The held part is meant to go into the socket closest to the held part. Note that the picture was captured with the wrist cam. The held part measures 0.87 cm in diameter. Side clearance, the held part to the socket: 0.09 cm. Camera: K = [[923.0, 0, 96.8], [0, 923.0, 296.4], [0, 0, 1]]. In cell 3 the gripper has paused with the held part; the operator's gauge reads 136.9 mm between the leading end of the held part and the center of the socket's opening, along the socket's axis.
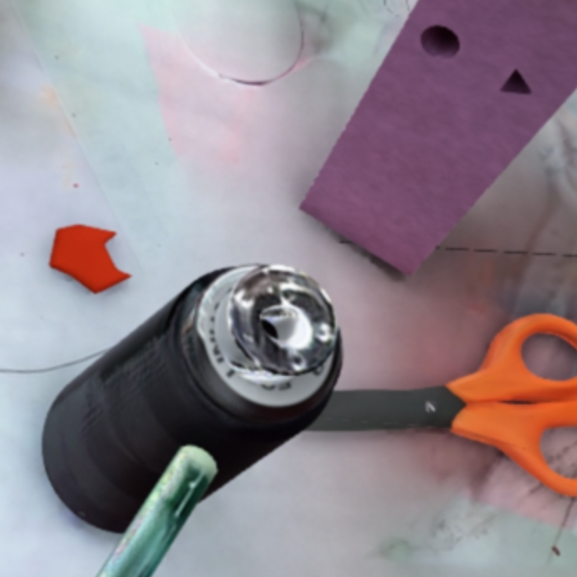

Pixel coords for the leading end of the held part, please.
(200,456)

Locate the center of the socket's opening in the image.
(439,42)

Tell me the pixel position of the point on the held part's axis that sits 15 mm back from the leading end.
(162,516)

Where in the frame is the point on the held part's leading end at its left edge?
(182,444)

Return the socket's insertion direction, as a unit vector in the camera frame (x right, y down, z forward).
[0.55, -0.72, 0.43]

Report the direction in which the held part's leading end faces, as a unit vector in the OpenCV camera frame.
[0.55, -0.71, 0.45]

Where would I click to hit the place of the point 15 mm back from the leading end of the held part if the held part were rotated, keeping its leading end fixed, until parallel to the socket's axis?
(161,517)

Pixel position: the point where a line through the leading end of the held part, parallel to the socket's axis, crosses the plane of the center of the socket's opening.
(462,49)

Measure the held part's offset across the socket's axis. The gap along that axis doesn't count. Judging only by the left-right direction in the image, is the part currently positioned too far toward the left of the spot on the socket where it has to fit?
No

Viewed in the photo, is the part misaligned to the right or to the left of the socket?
Right

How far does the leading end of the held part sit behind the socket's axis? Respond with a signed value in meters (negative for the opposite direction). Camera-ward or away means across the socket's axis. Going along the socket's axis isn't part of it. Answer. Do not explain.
-0.0016

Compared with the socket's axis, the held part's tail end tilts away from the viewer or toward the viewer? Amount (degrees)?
1 deg toward
